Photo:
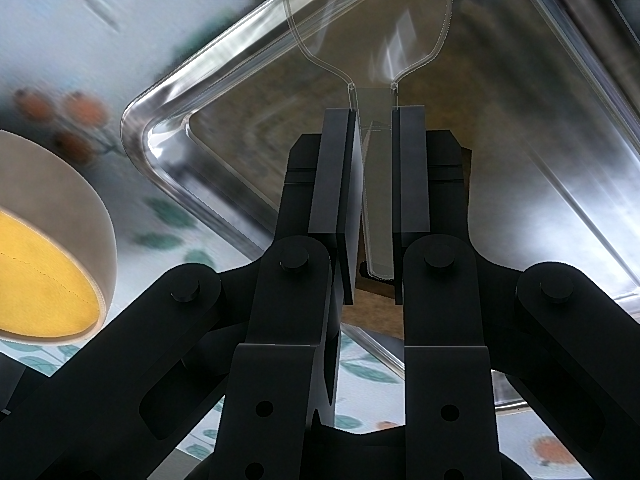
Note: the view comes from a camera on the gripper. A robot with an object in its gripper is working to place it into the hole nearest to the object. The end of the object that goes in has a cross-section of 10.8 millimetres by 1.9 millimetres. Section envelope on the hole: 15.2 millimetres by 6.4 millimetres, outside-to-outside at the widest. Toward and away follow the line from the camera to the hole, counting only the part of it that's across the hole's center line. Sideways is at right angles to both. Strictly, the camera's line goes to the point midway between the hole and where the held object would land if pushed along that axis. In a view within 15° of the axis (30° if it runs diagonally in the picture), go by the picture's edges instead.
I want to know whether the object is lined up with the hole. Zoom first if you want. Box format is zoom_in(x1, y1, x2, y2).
zoom_in(330, 170, 490, 330)
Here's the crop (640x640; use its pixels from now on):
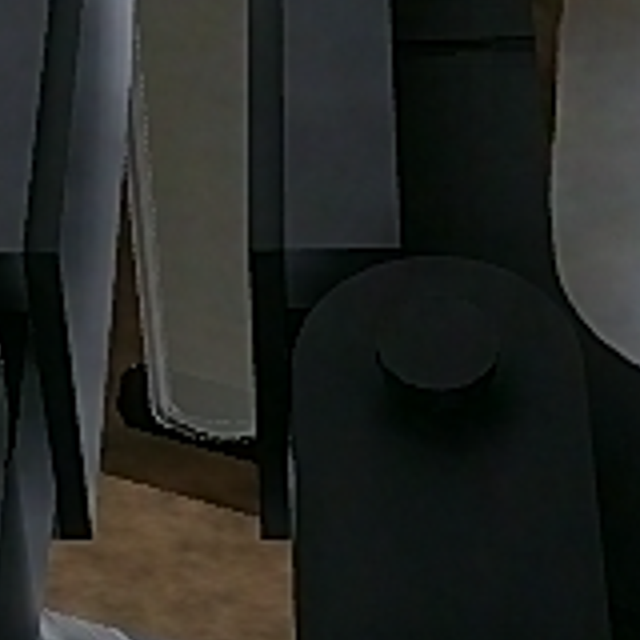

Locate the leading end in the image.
(227, 435)

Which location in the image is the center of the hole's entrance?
(214, 416)

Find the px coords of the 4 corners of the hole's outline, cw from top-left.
(125, 355), (312, 409), (304, 477), (113, 422)

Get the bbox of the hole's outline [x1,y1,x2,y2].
[113, 355, 312, 477]

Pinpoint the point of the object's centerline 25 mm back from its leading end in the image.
(215, 269)

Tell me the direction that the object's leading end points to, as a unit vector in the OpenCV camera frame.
[0.11, 0.50, 0.86]

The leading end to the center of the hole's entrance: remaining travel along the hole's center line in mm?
2.7 mm

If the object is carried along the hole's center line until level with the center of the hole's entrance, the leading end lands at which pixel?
(216, 454)

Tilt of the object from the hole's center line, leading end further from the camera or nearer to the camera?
further

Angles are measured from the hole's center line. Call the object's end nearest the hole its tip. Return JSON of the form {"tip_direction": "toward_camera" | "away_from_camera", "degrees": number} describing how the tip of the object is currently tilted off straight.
{"tip_direction": "away_from_camera", "degrees": 14}

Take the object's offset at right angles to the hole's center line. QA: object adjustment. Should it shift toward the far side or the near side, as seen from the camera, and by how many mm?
Far side, 3.1 mm

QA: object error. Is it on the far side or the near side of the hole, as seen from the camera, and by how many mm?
Near side, 3.1 mm

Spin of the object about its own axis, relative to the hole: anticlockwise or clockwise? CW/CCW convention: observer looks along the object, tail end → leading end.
anticlockwise

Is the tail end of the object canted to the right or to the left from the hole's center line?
left
